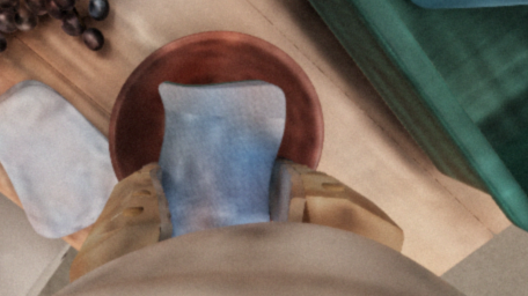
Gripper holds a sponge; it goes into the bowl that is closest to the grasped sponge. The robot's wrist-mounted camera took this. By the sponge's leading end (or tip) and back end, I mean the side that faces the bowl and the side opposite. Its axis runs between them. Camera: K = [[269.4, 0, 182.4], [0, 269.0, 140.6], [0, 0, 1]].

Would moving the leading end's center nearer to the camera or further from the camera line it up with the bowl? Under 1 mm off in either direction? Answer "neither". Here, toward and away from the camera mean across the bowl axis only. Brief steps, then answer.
Leading end at (215, 169), bowl at (212, 144)
Gap along the axis ≈ 9.7 mm
Pushed straight in, it lands at (215, 164)
Its miss has a component of 20.2 px further from the camera
Scale that way ≈ 1.35 px/mm
Offset = 20.2 / 1.35 = 15.0 mm
Final answer: Nearer
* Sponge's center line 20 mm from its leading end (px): (216, 181)
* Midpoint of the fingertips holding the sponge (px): (213, 172)
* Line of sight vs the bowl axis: 15 degrees
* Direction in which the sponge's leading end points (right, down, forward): [0.09, -0.29, 0.95]
